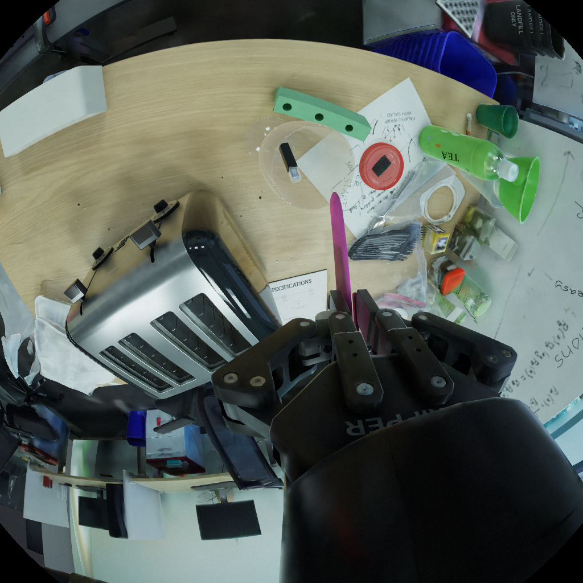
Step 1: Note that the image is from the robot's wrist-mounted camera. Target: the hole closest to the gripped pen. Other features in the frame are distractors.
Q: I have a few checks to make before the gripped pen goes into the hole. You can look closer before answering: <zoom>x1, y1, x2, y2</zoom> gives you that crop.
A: <zoom>250, 80, 410, 240</zoom>
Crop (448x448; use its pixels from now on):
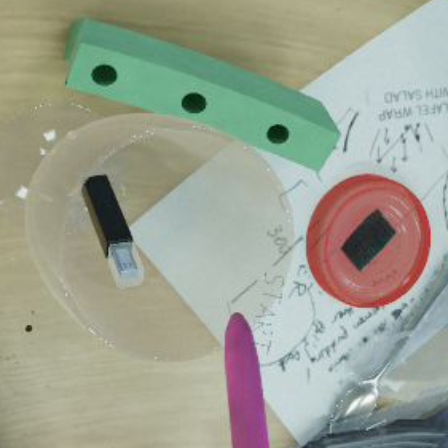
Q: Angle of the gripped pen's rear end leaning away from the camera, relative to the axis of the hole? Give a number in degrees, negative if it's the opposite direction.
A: 13
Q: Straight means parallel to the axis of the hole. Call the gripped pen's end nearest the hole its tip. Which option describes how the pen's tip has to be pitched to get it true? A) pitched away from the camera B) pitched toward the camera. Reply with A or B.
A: A
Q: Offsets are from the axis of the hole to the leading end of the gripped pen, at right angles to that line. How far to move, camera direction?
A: 2.1 mm toward the camera.
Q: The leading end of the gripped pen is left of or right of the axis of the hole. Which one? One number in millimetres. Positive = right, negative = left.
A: -0.4
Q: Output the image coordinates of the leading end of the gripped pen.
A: (236, 313)
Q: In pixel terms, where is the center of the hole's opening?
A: (194, 103)
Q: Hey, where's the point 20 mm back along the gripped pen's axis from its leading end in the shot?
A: (243, 368)
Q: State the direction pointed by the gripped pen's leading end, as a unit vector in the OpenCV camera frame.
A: [-0.01, -0.96, 0.29]
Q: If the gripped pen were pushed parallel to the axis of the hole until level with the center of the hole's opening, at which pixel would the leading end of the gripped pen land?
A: (194, 107)
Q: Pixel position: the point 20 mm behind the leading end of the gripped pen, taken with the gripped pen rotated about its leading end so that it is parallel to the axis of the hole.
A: (244, 357)
